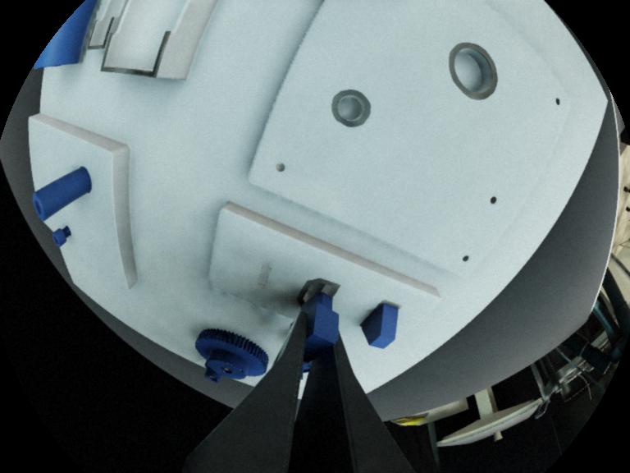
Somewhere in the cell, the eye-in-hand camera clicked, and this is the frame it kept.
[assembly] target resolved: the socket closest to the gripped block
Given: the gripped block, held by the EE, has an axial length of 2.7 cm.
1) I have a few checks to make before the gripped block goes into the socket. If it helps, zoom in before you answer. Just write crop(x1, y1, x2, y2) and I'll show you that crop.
crop(260, 250, 390, 380)
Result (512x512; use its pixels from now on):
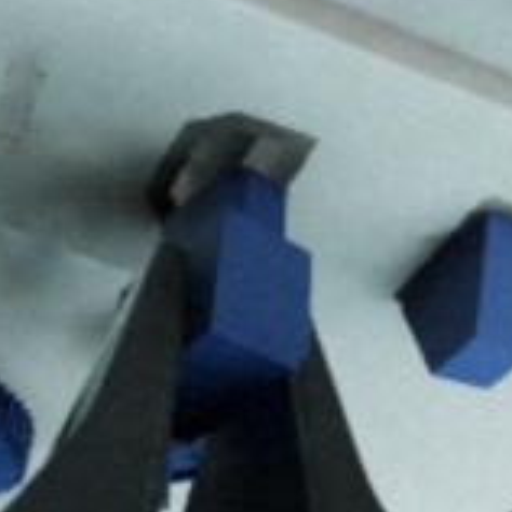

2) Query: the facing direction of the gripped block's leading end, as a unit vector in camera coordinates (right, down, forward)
[0.09, -0.50, 0.86]

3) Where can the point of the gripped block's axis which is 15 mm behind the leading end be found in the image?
[208, 305]

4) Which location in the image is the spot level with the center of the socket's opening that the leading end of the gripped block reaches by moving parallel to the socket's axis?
[222, 191]

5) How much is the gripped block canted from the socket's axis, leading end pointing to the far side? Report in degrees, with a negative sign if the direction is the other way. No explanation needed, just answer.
1

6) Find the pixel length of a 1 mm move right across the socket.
8.1

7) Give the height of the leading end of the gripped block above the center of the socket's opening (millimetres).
2.9

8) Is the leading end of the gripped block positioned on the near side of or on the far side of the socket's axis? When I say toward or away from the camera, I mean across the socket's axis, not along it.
Far side

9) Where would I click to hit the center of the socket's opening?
[221, 181]

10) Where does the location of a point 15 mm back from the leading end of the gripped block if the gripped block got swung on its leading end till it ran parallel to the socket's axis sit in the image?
[207, 305]

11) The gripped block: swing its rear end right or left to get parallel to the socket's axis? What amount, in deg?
0°

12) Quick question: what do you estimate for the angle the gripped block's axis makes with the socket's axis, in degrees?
1
